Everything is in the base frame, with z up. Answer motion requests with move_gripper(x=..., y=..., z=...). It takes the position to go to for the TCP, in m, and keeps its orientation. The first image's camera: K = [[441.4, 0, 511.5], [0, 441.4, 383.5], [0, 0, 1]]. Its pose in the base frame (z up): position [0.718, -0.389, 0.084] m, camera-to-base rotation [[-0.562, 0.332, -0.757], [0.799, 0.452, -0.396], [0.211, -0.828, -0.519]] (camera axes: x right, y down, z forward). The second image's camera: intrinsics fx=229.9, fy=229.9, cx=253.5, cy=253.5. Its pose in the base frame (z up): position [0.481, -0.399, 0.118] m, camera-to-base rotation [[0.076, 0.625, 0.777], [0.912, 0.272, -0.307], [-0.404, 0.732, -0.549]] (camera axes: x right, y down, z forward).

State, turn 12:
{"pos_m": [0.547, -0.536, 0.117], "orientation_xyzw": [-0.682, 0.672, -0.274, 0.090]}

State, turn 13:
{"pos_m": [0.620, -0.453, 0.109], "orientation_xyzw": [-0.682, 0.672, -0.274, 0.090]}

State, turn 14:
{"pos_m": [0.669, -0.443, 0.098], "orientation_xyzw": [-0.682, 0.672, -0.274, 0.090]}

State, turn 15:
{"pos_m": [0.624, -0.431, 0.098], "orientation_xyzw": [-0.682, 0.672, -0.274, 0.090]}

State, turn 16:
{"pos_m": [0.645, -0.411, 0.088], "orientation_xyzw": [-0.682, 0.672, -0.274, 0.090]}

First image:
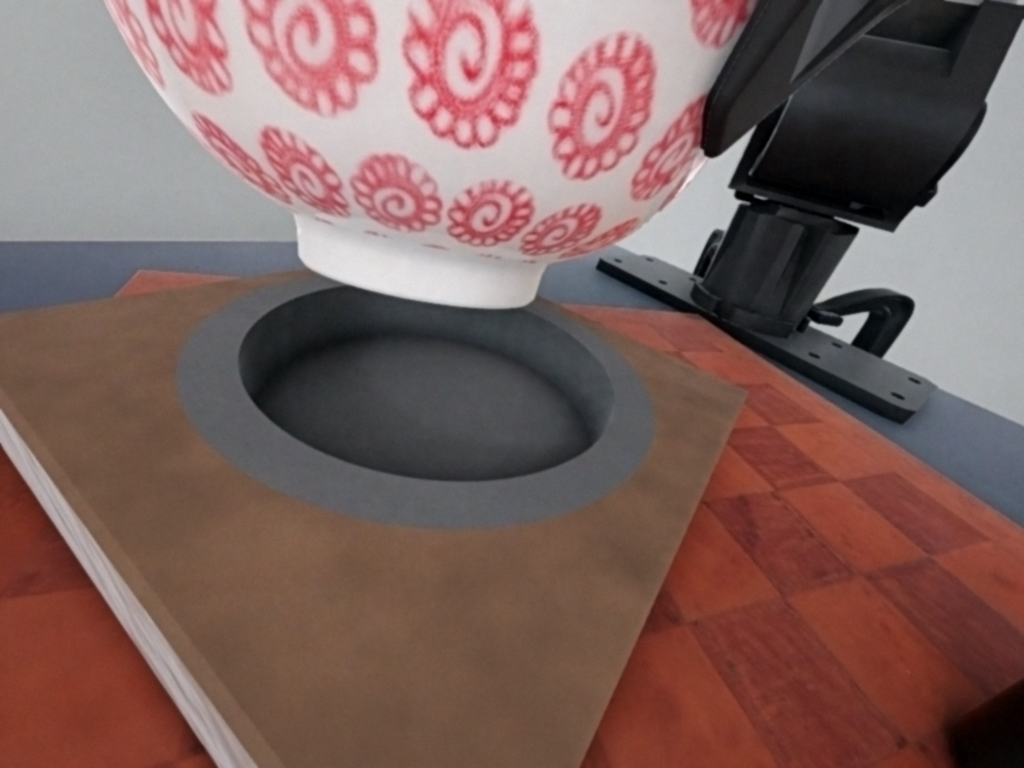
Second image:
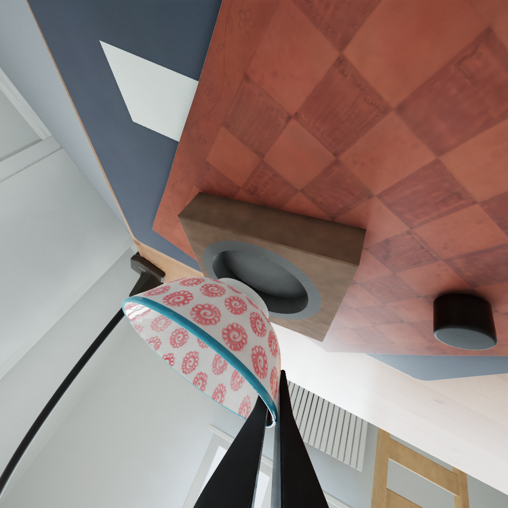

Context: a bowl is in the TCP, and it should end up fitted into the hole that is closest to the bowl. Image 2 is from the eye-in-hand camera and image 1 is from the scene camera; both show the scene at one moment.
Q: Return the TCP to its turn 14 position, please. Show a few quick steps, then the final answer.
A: Now at [0.645, -0.411, 0.088]
Move by [0.024, -0.032, 0.010]
x: 0.645 + 0.024 = 0.669
y: -0.411 - 0.032 = -0.443
z: 0.088 + 0.010 = 0.098
Answer: move_gripper(x=0.669, y=-0.443, z=0.098)
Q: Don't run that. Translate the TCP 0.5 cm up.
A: move_gripper(x=0.645, y=-0.411, z=0.093)
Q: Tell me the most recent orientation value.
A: [-0.682, 0.672, -0.274, 0.090]
